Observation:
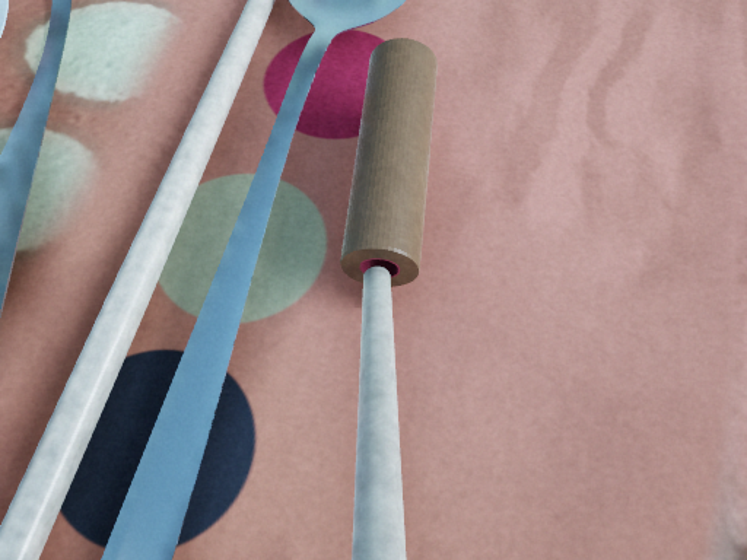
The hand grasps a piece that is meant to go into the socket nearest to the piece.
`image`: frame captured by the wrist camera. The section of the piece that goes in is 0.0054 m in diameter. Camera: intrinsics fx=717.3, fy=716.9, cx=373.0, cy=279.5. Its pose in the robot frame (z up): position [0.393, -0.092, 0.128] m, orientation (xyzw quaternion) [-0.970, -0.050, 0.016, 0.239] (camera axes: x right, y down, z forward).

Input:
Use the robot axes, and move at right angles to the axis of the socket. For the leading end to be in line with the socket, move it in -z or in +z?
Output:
-z
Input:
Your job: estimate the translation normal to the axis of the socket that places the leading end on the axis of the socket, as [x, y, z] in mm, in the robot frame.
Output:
[0.3, 0.0, -2.0]
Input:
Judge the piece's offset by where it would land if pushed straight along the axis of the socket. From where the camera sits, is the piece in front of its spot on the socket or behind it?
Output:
in front
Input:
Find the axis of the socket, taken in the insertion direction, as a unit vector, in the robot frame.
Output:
[0.00, 1.00, 0.00]
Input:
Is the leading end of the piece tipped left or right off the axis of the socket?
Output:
left
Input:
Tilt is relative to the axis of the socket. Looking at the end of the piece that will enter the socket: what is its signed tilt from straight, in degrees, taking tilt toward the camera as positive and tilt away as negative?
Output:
-29°
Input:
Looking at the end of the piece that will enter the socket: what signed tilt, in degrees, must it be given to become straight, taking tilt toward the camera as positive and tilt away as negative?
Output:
29°
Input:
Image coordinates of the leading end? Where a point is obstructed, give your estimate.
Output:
(376, 274)
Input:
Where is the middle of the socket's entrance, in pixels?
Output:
(379, 268)
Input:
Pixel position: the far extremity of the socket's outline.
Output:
(378, 277)
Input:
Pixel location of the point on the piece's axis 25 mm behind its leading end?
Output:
(377, 370)
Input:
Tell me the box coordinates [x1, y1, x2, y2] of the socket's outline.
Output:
[361, 259, 398, 277]
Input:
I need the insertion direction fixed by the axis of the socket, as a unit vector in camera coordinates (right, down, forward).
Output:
[0.11, -0.88, 0.46]
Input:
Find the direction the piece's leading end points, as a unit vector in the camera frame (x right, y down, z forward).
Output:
[0.00, -0.55, 0.83]
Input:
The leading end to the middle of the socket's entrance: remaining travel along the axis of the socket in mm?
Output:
2 mm
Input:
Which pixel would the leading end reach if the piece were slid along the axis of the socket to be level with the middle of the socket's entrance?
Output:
(378, 263)
